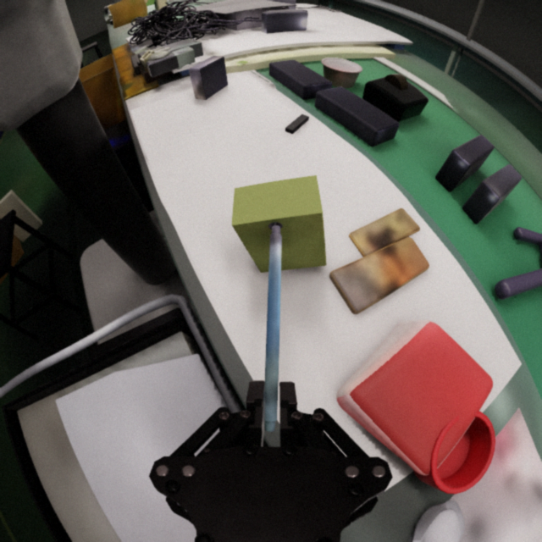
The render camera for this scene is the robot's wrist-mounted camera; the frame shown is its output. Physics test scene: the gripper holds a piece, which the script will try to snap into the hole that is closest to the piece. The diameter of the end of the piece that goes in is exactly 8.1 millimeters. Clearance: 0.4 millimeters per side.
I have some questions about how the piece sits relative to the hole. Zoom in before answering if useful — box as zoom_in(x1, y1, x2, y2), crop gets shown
zoom_in(230, 180, 330, 280)
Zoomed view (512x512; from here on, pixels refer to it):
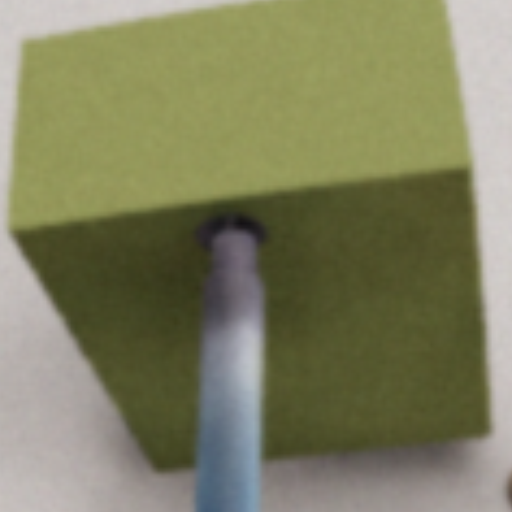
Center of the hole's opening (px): (231, 234)
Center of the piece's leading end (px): (234, 240)
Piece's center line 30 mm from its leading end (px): (228, 449)
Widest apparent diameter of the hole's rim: 63 px
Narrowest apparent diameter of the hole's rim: 36 px
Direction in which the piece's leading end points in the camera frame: [0.03, -0.94, 0.33]
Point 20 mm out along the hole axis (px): (235, 361)
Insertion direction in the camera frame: [-0.02, -0.91, 0.42]
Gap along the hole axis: 3 mm
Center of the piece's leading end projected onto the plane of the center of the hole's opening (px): (234, 223)
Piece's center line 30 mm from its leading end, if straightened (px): (241, 440)
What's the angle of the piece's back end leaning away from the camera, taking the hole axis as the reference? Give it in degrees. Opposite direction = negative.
5.4
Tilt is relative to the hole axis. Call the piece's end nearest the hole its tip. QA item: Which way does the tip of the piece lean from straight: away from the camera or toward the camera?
The tip leans 5.4° toward the camera.
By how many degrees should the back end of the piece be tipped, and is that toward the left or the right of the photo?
3.2°, toward the right.
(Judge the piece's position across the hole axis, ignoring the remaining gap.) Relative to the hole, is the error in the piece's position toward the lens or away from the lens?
Toward the lens
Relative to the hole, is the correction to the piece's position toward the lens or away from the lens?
Away from the lens
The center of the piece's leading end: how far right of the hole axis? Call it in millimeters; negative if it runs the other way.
0
